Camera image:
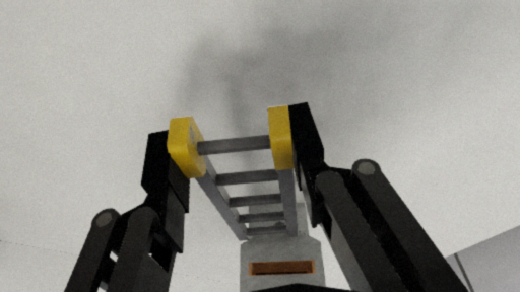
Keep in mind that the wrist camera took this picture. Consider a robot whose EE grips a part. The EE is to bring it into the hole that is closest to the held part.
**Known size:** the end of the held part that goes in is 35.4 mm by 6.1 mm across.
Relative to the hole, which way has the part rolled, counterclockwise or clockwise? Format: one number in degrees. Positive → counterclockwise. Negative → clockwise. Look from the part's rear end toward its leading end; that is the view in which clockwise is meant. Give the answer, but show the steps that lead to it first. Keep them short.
Across its leading end, its midline runs from [243, 238] to [295, 234]
Matched to the hole, that would run from [243, 238] to [295, 235]
So it's rolled about 1° counterclockwise
Answer: 1

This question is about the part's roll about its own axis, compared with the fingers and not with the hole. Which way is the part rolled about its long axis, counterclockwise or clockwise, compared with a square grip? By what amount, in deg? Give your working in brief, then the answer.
Across its leading end, its midline runs from [243, 238] to [295, 234]
Square in the fingers, that would run from [243, 241] to [295, 232]
So it's rolled about 6° clockwise
Answer: Clockwise, 6°

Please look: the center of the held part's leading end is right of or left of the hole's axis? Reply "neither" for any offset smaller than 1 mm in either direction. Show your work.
Leading end at [269, 236], hole at [281, 267]
Gap along the axis ≈ 4.1 mm
Pushed straight in, it lands at [269, 238]
Its miss has a component of 11.3 px left
Scale that way ≈ 1.64 px/mm
Offset = 11.3 / 1.64 = 6.9 mm
Answer: Left

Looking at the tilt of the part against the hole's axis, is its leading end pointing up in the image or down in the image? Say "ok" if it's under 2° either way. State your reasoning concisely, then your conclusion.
Leading end at [269, 236]
50 mm back along its center line: [259, 209]
If it were straight, that would be at [266, 210]
The difference has a component of 0.7 px up in the image
At about 2.02 px/mm, that's 0.7 / 2.02 = 0.3 mm
Its rear end leans asin(0.3 / 50) = 0° that way
Answer: ok

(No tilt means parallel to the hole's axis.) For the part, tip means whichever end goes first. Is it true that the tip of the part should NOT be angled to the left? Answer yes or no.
no

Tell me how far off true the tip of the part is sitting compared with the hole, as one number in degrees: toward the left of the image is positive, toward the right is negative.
-4°

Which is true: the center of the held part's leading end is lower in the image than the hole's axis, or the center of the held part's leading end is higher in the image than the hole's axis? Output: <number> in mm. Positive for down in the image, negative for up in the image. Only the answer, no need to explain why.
-17.3

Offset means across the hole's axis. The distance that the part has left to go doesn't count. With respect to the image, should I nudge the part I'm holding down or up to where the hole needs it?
down
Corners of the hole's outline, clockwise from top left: [251, 262], [311, 260], [312, 272], [251, 275]
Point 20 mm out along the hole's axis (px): [281, 261]
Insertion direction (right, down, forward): [0.05, 0.51, 0.86]
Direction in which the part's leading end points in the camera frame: [0.12, 0.51, 0.85]
